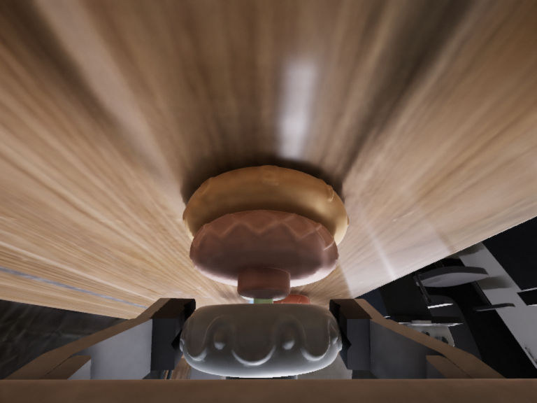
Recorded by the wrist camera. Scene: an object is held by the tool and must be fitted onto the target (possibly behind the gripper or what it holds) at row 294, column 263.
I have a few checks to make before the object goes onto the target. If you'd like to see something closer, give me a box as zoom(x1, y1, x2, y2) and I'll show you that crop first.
zoom(120, 193, 330, 403)
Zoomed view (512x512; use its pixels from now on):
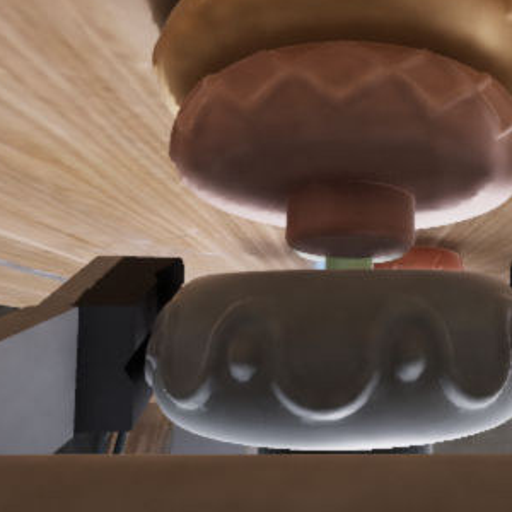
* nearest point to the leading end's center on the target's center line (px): (349, 280)
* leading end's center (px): (346, 276)
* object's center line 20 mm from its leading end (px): (345, 427)
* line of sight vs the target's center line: 80 degrees
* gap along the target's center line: 5 mm
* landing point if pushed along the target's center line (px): (347, 243)
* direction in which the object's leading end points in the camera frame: [-0.01, -0.83, 0.55]

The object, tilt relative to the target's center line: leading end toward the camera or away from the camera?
toward

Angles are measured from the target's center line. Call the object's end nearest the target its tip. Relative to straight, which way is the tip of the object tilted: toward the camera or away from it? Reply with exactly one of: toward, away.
toward

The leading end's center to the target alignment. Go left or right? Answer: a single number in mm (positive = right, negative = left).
0

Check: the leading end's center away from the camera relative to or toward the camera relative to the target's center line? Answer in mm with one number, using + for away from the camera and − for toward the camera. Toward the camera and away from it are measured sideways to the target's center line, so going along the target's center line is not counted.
-5
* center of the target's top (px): (349, 248)
